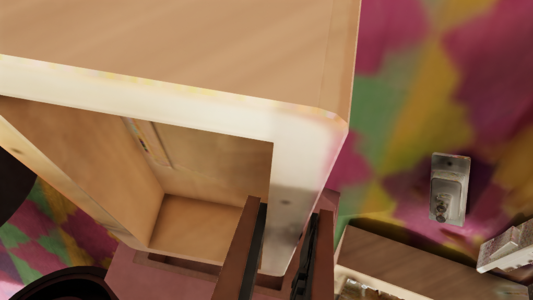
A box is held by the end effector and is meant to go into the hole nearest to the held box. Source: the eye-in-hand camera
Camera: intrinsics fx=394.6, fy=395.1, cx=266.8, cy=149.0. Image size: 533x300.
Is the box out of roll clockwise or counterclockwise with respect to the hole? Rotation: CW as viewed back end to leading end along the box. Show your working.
Across its leading end, its midline runs from (145, 217) to (284, 243)
Matched to the hole, that would run from (147, 213) to (283, 247)
So it's rolled about 4° counterclockwise
Answer: counterclockwise
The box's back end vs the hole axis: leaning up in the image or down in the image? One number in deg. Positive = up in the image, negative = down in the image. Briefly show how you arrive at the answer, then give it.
Leading end at (214, 230)
50 mm back along its center line: (204, 200)
If it were straight, that would be at (187, 197)
The difference has a component of 3.4 px down in the image
At about 2.18 px/mm, that's 3.4 / 2.18 = 1.6 mm
Its back end leans asin(1.6 / 50) = 2° that way, so its leading end points up in the image
Answer: -2
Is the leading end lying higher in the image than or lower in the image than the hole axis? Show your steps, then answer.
Leading end at (214, 230), hole at (220, 242)
Gap along the axis ≈ 33.4 mm
Pushed straight in, it lands at (227, 245)
Its miss has a component of 3.6 px down in the image
Scale that way ≈ 1.6 px/mm
Offset = 3.6 / 1.6 = 2.2 mm
Answer: lower
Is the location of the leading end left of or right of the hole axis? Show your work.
Leading end at (214, 230), hole at (220, 242)
Gap along the axis ≈ 33.4 mm
Pushed straight in, it lands at (227, 245)
Its miss has a component of 6.4 px right
Scale that way ≈ 1.58 px/mm
Offset = 6.4 / 1.58 = 4.1 mm
Answer: right
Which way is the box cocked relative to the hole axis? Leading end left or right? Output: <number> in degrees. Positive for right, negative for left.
-9
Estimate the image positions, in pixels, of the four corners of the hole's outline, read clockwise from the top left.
(168, 199), (294, 225), (280, 291), (146, 259)
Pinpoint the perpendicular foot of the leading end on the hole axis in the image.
(207, 226)
